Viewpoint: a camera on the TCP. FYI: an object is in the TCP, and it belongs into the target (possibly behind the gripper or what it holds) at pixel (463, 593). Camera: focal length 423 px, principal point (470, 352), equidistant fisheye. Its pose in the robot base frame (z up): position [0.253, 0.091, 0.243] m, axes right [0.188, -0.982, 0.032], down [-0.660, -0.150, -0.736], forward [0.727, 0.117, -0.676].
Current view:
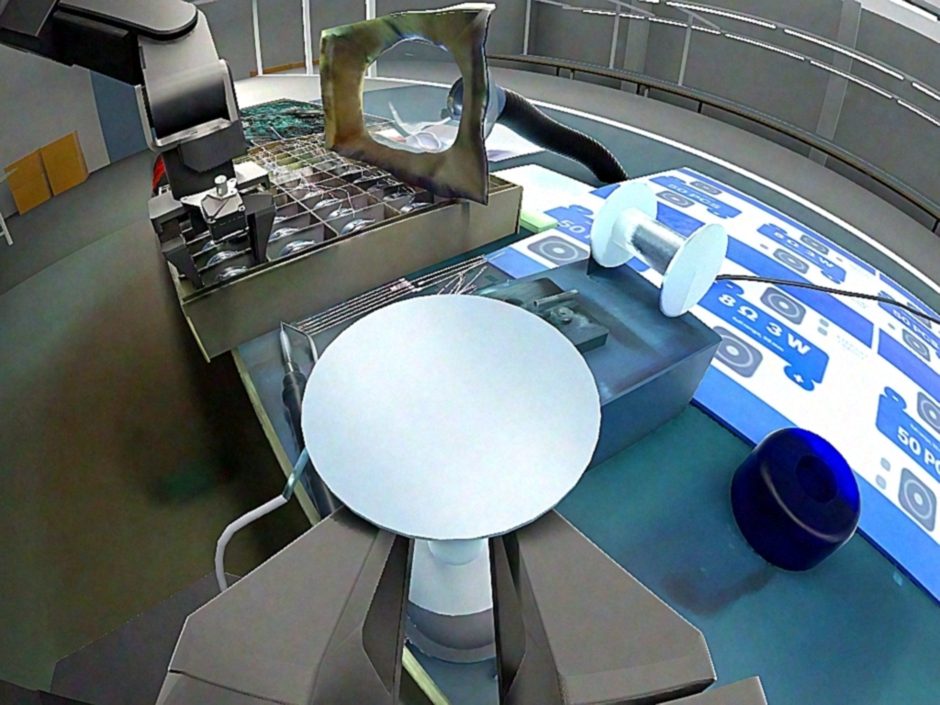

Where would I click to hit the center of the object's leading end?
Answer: (456, 540)
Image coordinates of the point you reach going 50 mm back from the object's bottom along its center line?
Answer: (455, 482)
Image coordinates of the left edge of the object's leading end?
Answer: (379, 537)
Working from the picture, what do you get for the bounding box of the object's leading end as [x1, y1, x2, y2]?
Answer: [379, 472, 533, 615]
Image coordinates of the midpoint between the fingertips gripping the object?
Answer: (453, 457)
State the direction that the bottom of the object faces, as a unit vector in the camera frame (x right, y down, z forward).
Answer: [-0.02, 0.68, 0.73]
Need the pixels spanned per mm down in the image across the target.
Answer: 1.7
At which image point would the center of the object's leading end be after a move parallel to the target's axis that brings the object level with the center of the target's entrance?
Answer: (455, 595)
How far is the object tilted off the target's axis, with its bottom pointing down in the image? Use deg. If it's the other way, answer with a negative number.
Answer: -5
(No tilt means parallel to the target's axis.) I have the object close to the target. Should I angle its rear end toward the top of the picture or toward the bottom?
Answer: Top
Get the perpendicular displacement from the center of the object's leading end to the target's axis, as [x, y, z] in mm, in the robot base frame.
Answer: [2.3, -3.8, 0.0]
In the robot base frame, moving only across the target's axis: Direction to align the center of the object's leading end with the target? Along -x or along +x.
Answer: +x
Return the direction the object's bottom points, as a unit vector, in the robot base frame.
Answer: [0.08, 0.01, -1.00]
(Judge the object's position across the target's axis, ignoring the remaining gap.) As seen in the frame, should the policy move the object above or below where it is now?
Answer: Above
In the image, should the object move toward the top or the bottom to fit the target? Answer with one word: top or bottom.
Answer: top
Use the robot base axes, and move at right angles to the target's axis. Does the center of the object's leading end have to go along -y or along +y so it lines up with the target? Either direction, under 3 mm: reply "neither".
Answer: -y
